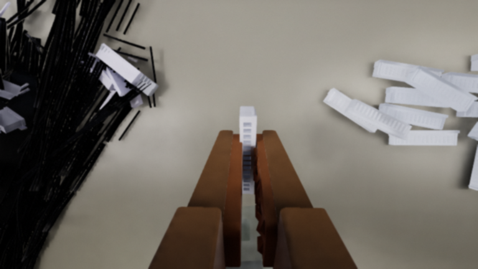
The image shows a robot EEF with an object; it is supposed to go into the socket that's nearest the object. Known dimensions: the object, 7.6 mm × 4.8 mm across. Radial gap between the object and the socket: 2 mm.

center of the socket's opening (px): (238, 229)
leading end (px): (247, 186)
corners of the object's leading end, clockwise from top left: (240, 178), (253, 178), (253, 194), (240, 194)
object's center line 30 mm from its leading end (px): (248, 114)
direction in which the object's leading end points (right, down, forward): [0.01, 0.83, 0.55]
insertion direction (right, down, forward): [0.12, 0.95, 0.28]
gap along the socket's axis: 17 mm
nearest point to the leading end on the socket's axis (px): (232, 190)
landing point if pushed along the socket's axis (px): (252, 224)
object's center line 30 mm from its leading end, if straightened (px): (237, 105)

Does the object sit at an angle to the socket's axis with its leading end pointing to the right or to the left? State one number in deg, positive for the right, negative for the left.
-5

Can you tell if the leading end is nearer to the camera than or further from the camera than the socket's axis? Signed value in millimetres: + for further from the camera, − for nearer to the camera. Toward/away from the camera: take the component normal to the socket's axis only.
1

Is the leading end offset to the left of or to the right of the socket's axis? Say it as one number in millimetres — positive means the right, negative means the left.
5

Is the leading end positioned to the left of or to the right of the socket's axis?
right

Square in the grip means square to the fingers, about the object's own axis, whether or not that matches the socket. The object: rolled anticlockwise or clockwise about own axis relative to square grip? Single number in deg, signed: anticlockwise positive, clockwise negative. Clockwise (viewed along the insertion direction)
-1

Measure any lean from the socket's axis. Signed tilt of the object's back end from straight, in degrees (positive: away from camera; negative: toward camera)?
-18°

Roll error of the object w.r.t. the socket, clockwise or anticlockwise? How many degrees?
0°
